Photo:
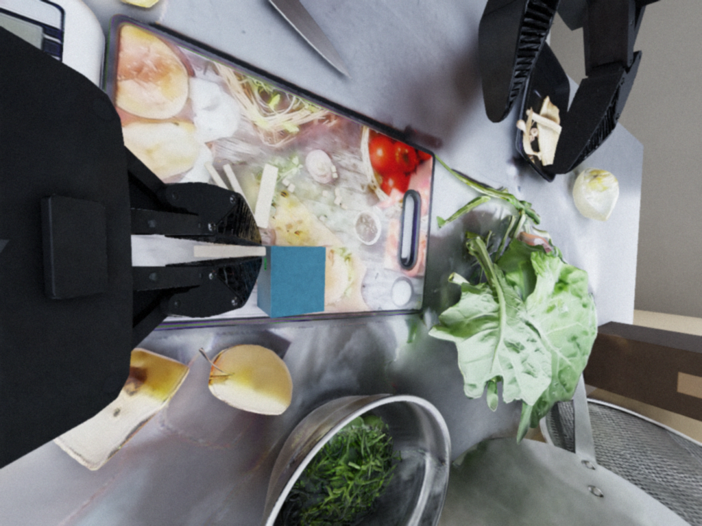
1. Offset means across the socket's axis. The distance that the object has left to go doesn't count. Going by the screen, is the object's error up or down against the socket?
The error is up on the screen.
